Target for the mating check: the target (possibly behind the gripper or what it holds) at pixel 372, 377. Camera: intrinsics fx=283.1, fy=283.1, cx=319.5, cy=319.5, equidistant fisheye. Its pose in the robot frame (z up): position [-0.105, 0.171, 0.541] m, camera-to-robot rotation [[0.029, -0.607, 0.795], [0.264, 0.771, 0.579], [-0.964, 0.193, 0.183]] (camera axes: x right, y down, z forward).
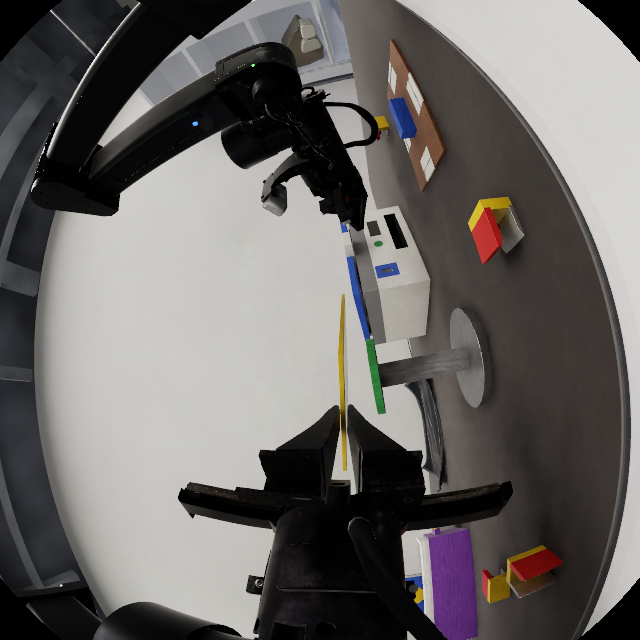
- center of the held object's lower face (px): (346, 371)
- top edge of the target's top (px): (366, 339)
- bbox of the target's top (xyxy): [365, 340, 378, 414]
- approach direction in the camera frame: [0.96, -0.19, -0.18]
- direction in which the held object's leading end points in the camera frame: [0.99, -0.04, -0.11]
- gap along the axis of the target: 21.5 mm
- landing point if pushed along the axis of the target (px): (370, 367)
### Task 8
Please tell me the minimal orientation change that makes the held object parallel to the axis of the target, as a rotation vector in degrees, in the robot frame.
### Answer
[-10, -2, 0]
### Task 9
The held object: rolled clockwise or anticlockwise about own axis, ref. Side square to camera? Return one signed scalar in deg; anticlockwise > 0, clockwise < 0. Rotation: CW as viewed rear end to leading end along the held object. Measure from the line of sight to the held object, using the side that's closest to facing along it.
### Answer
-30.1
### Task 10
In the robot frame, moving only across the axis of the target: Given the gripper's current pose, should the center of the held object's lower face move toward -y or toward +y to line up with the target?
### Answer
+y
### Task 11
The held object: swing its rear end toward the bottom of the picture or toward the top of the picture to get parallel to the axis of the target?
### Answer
down
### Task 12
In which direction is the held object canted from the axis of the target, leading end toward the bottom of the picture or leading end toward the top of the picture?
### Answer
down
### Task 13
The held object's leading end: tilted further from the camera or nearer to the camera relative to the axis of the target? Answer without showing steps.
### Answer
further
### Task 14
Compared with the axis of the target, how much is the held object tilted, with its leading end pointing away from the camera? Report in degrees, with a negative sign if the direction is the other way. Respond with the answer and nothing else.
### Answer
6.2
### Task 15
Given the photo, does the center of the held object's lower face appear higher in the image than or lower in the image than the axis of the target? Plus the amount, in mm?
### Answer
9.2 mm higher
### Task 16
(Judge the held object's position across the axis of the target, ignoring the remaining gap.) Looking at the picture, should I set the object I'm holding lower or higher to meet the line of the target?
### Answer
lower
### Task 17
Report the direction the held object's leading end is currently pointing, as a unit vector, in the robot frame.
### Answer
[-0.03, 0.17, -0.98]
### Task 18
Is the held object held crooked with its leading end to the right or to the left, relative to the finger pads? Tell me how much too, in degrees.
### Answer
Hard to tell from this view: probably between 49.0° right and 114.0° right. I'd look again from closer, or from another side.
